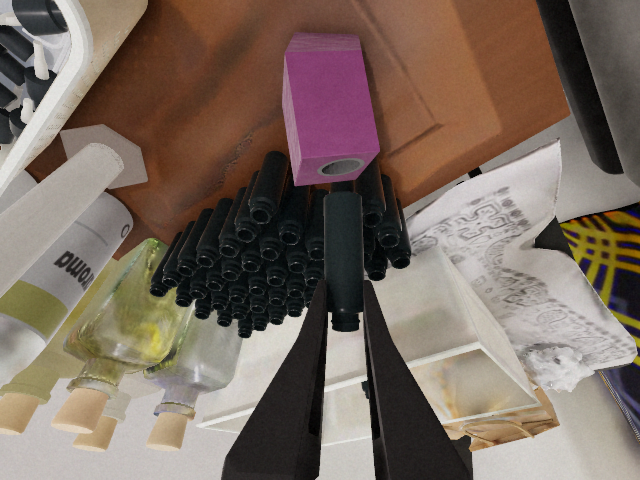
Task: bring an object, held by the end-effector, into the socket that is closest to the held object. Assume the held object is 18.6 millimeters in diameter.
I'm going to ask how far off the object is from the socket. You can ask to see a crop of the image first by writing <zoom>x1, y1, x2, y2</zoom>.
<zoom>220, 150, 440, 370</zoom>
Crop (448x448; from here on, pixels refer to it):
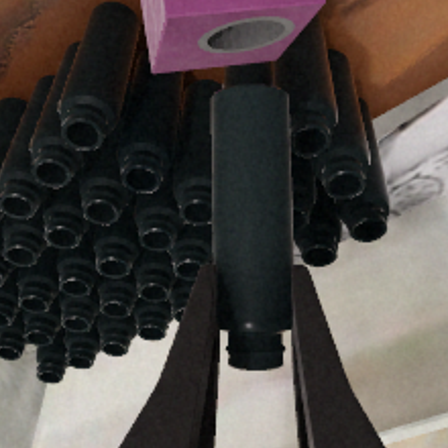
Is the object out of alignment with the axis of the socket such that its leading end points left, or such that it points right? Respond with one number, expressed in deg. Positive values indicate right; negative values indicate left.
8
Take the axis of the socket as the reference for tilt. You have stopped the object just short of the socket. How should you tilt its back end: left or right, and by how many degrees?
Right, 8°
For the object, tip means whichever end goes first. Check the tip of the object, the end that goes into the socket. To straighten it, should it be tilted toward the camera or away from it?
Toward the camera
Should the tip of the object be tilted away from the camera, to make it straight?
No
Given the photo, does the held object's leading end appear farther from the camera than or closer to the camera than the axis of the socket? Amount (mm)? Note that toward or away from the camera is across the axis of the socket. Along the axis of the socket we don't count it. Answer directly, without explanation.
2.2 mm closer
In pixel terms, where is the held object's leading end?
(249,94)
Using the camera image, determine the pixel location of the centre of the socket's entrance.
(246,36)
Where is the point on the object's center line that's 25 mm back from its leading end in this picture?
(252,197)
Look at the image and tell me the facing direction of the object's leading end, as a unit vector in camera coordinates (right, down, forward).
[-0.01, -0.99, 0.15]
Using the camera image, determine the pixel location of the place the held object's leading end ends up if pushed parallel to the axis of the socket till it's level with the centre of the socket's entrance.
(239,34)
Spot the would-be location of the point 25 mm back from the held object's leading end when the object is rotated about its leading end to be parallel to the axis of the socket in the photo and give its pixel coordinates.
(267,196)
